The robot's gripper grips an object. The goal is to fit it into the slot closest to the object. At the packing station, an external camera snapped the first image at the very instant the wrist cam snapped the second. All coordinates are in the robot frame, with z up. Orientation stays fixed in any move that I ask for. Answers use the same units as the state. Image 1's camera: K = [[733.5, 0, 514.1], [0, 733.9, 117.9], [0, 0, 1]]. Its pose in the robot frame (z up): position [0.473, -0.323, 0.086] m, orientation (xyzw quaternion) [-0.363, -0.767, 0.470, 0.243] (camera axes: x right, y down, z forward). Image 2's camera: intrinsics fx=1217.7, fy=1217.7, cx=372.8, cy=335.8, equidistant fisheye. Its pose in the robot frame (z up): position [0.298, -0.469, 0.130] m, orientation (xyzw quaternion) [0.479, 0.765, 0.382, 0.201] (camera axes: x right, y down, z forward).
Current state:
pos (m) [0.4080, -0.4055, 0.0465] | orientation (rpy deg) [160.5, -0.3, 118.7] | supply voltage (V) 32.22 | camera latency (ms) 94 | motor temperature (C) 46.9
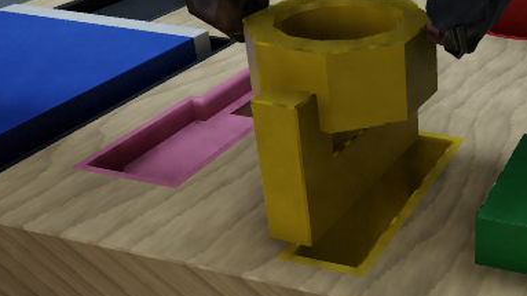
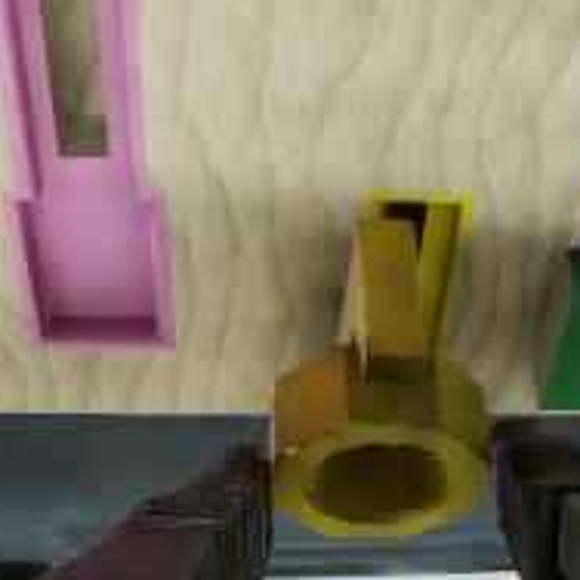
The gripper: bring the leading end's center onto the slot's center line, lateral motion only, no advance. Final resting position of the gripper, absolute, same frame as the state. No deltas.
[0.4056, -0.4007, 0.0465]
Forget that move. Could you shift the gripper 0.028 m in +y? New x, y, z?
[0.4080, -0.3775, 0.0465]
